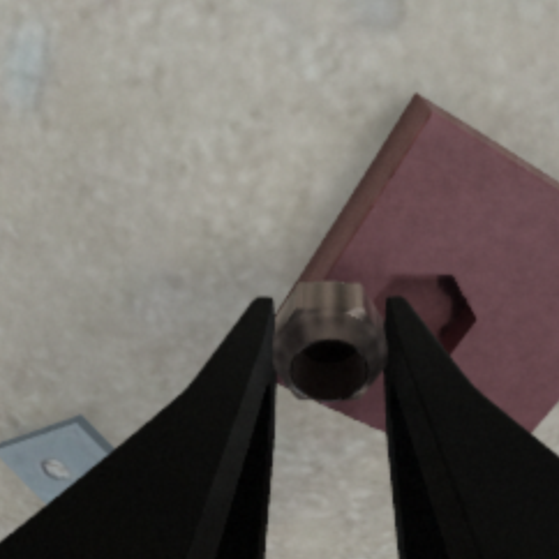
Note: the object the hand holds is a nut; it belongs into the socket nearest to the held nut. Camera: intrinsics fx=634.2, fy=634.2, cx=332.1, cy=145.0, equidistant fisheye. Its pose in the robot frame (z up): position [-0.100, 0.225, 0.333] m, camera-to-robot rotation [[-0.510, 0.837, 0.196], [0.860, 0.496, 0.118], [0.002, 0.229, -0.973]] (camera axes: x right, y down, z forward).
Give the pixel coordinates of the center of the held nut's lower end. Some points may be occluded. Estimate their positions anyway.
[328, 324]
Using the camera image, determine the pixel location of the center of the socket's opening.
[419, 320]
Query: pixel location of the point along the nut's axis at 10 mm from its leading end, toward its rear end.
[329, 353]
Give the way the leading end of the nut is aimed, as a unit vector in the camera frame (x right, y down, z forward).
[-0.01, -0.25, 0.97]
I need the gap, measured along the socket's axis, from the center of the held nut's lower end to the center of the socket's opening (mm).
23.8
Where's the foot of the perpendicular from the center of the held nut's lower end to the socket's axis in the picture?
[434, 377]
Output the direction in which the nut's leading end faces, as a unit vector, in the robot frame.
[-0.01, -0.02, -1.00]
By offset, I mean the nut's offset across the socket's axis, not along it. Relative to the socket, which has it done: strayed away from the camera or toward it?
toward
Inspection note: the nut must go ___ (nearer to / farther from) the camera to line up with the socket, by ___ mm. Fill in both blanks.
Farther from, 15.6 mm
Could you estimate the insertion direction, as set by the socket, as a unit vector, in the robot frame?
[0.00, 0.00, -1.00]
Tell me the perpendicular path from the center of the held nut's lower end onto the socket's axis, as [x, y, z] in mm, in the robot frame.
[0.3, 24.3, 0.0]
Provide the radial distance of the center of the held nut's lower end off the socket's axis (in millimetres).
24.3
